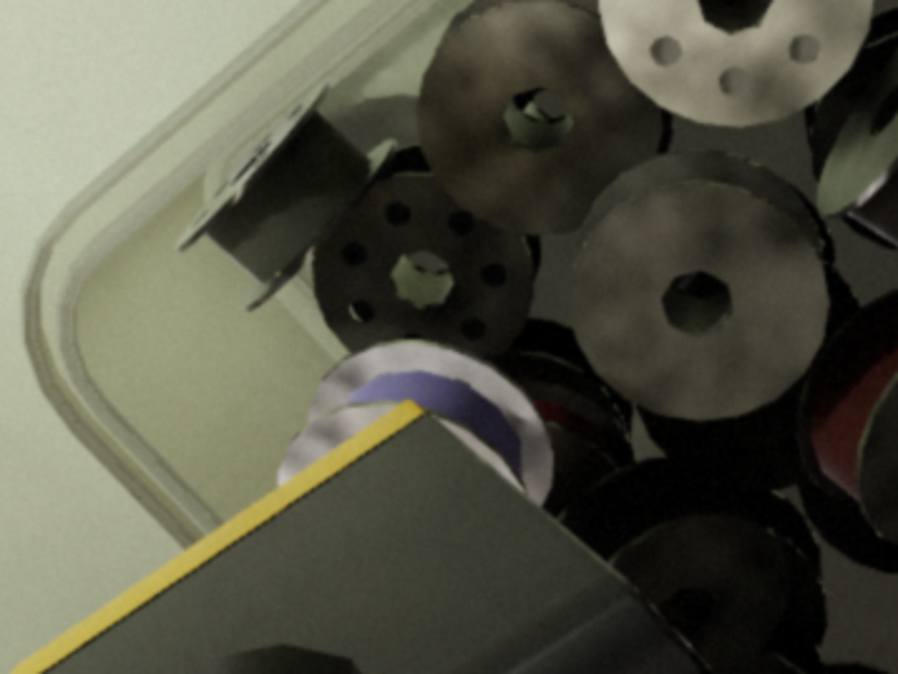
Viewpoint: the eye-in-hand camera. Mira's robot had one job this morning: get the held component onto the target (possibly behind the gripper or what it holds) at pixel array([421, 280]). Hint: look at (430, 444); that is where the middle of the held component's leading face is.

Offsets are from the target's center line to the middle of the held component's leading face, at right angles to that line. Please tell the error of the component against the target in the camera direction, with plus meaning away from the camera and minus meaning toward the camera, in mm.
+4 mm
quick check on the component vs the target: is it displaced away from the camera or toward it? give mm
away from the camera, 4 mm
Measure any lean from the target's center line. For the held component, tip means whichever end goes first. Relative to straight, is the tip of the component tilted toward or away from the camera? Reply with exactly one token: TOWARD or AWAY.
TOWARD
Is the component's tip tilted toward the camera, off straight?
Yes.
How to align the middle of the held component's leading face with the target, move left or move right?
left
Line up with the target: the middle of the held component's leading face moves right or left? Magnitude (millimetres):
5 mm left
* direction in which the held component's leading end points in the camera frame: [0.26, -0.48, 0.84]
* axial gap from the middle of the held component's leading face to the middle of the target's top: 23 mm
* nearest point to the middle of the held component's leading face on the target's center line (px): (385, 387)
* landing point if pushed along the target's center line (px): (461, 331)
